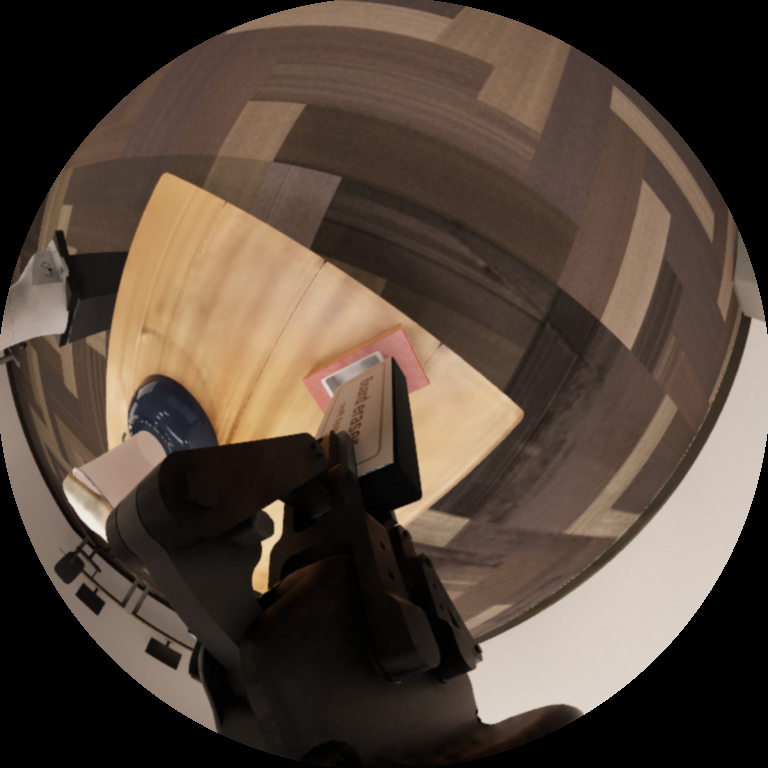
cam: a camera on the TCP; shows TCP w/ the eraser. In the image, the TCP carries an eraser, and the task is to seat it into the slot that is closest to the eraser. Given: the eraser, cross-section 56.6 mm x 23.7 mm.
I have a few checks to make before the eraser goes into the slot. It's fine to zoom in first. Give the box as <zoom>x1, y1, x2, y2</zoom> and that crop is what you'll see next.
<zoom>270, 340, 460, 530</zoom>
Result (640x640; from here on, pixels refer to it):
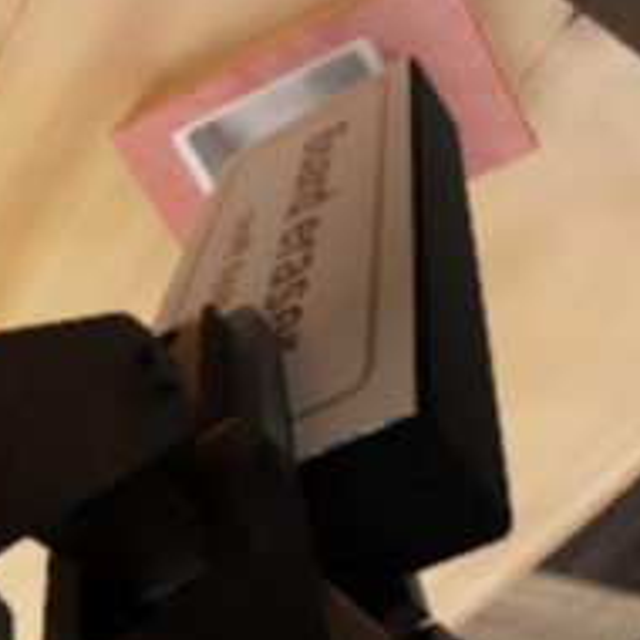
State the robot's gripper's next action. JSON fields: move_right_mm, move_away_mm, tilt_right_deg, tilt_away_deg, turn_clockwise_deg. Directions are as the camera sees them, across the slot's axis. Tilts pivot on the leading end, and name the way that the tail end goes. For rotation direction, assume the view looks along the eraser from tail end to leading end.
{"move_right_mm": -14.4, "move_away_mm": 11.6, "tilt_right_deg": 0, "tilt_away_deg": -1, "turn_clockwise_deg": 4}
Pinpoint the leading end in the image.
[339, 143]
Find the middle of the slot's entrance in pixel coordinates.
[288, 127]
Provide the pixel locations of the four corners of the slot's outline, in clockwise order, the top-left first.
[183, 134], [356, 46], [396, 121], [226, 202]
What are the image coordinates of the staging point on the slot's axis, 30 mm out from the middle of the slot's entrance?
[274, 167]
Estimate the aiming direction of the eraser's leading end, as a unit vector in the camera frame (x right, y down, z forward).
[0.02, -0.38, 0.92]
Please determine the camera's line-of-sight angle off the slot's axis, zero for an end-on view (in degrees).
21 degrees
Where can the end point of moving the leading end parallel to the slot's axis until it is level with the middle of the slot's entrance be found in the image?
[346, 104]
